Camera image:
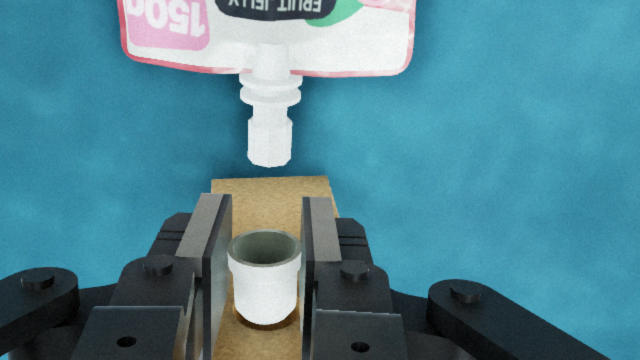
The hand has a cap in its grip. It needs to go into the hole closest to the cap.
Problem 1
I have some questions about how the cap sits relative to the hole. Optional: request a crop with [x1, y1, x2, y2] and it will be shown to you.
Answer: [190, 210, 330, 350]
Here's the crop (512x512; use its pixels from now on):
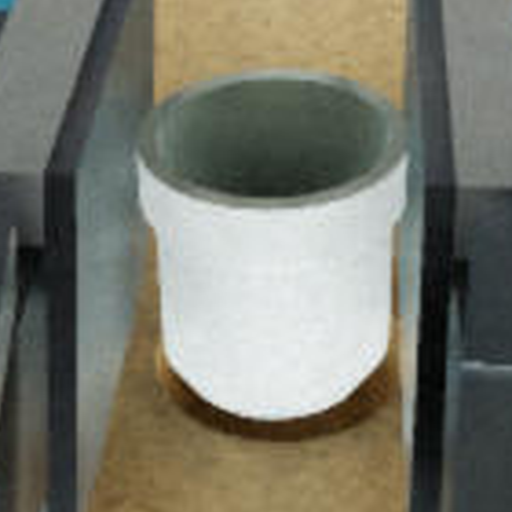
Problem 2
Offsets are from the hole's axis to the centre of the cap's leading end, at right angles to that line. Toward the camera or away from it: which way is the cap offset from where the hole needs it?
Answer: Toward
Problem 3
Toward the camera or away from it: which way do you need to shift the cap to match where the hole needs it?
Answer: Away
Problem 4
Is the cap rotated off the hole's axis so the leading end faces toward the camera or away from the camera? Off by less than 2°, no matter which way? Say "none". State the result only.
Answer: Toward
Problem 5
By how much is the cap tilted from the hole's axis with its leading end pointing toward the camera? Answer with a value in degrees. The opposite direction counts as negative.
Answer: 4
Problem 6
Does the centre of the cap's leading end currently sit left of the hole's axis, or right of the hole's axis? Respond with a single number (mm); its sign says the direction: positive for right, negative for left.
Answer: 0
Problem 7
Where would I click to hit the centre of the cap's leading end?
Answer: [276, 361]
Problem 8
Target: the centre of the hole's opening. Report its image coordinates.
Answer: [283, 354]
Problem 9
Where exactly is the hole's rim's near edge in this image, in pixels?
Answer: [283, 442]
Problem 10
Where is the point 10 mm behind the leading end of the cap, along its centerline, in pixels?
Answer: [275, 229]
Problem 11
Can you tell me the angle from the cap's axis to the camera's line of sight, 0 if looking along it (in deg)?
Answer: 54
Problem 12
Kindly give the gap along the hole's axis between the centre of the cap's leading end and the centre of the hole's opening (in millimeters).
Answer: 1
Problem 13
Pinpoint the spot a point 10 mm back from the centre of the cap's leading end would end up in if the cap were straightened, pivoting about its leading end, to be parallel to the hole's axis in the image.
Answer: [276, 235]
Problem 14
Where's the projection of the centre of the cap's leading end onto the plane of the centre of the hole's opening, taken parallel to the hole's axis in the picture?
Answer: [276, 377]
